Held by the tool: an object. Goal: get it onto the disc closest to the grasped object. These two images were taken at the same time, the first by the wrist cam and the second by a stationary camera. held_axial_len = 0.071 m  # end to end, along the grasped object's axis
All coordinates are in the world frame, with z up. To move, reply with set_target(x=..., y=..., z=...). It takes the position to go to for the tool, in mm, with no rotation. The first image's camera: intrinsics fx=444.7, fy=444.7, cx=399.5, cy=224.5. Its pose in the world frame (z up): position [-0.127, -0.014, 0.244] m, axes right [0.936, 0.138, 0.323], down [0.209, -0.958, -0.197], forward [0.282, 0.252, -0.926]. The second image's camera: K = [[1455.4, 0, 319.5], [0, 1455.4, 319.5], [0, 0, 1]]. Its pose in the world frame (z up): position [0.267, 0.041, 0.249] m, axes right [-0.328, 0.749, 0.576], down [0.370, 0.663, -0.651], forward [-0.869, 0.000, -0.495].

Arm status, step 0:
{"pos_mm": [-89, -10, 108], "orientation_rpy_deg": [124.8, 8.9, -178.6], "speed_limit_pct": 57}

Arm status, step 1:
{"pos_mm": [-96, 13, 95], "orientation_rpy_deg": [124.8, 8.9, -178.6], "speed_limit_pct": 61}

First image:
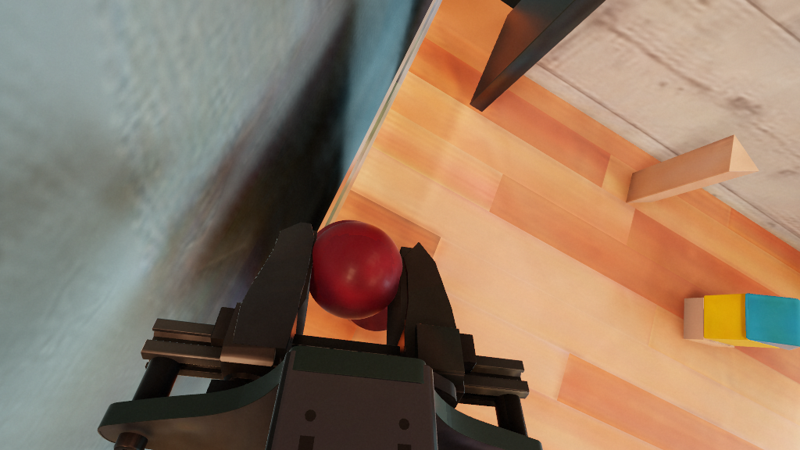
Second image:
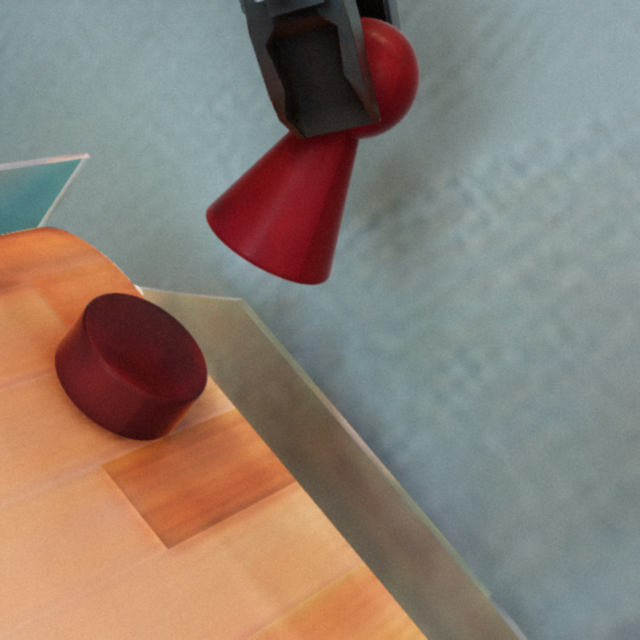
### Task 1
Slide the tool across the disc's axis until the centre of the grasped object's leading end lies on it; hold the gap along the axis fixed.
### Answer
set_target(x=-71, y=7, z=95)

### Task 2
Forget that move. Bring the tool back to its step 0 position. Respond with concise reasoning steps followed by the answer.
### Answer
Now at [-96, 13, 95]
Move by [7, -23, 13]
x: -96 + 7 = -89
y: 13 - 23 = -10
z: 95 + 13 = 108
Answer: set_target(x=-89, y=-10, z=108)
